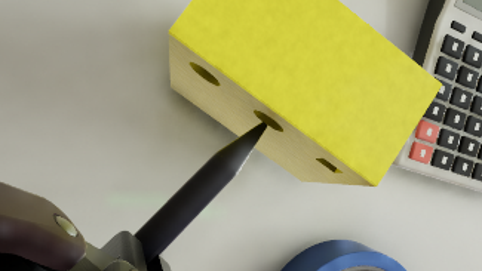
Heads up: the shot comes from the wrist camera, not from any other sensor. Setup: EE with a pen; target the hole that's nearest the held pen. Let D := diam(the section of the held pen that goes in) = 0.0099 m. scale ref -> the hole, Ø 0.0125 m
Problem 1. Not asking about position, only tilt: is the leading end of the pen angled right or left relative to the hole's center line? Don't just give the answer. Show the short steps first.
Leading end at [264, 124]
50 mm back along its center line: [155, 235]
If it were straight, that would be at [176, 250]
The difference has a component of 25.0 px left
At about 3.22 px/mm, that's 25.0 / 3.22 = 7.8 mm
Its back end leans asin(7.8 / 50) = 9° that way, so its leading end points right
So: Right

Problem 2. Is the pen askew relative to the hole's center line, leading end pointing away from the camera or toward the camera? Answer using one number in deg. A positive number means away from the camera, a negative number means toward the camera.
8
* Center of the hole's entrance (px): [268, 121]
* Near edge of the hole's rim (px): [270, 117]
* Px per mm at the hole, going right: 2.9
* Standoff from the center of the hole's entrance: 2.3 mm
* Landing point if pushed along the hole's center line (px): [268, 118]
